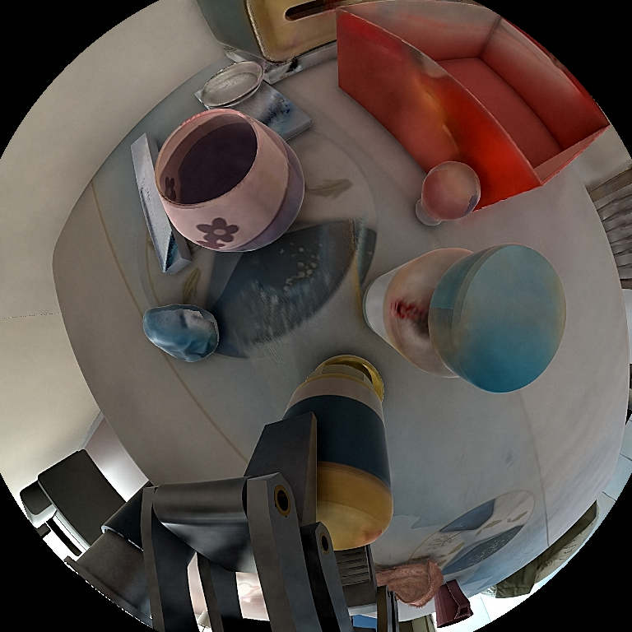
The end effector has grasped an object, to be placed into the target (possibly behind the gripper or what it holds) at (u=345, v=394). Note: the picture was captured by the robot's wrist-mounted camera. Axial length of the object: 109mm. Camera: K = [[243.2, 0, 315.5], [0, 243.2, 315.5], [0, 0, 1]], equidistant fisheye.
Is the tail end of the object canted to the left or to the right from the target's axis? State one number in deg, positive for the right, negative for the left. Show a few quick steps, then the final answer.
Leading end at (338, 395)
50 mm back along its center line: (331, 442)
If it were straight, that would be at (339, 429)
The difference has a component of 9.2 px to the left
At about 1.79 px/mm, that's 9.2 / 1.79 = 5.1 mm
Its tail end leans asin(5.1 / 50) = 6° that way, so its leading end points to the right
=> -6
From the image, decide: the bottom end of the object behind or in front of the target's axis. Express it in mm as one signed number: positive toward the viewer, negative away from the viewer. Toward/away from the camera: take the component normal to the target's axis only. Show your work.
Leading end at (338, 395), target at (345, 394)
Gap along the axis ≈ 12.6 mm
Pushed straight in, it lands at (337, 389)
Its miss has a component of 5.6 px toward the viewer
Scale that way ≈ 1.16 px/mm
Offset = 5.6 / 1.16 = 4.8 mm
=> 4.8
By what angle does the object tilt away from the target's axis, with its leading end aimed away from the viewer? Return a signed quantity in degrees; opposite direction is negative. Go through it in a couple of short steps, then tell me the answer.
Leading end at (338, 395)
50 mm back along its center line: (331, 442)
If it were straight, that would be at (339, 429)
The difference has a component of 13.7 px away from the viewer
At about 1.46 px/mm, that's 13.7 / 1.46 = 9.4 mm
Its tail end leans asin(9.4 / 50) = 11° that way, so its leading end points toward the viewer
=> -11
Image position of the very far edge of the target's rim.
(348, 424)
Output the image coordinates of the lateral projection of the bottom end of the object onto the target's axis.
(346, 400)
